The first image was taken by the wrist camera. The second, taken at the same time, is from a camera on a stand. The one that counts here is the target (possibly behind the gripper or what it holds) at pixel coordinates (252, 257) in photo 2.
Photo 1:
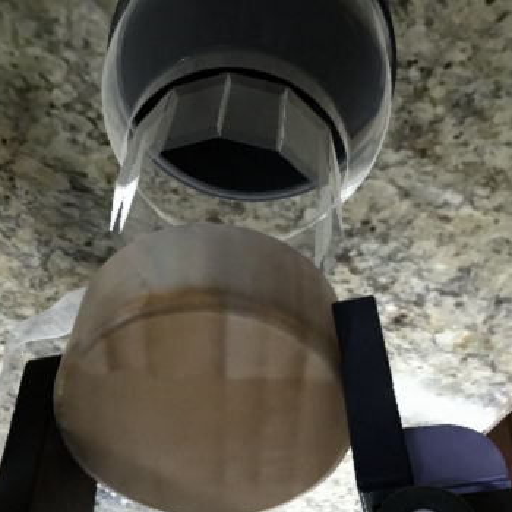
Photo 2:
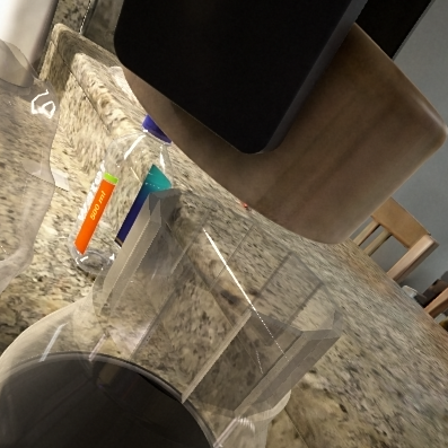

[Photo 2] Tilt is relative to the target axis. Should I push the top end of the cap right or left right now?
Left
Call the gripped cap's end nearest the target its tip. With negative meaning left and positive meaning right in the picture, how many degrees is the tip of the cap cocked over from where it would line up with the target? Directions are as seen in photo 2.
-5°
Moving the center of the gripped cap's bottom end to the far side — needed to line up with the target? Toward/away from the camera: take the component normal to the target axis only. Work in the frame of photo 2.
No
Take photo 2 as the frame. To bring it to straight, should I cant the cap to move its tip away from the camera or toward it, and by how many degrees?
Tip toward the camera, 6°
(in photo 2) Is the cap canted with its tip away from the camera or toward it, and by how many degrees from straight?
Tip away from the camera, 6°
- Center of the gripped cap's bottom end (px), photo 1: (211, 339)
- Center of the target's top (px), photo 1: (224, 234)
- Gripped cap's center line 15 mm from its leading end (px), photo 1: (206, 393)
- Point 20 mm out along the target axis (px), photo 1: (212, 305)
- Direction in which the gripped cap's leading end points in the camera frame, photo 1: [0.04, -0.62, 0.78]
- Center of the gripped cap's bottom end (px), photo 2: (246, 148)
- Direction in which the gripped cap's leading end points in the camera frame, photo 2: [-0.58, 0.61, 0.54]
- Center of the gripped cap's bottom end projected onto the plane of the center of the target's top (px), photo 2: (207, 212)
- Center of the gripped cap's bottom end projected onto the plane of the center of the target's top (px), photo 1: (219, 291)
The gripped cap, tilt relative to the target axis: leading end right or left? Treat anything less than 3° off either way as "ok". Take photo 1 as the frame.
ok
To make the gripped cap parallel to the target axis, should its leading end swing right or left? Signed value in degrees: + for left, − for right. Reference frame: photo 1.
-2
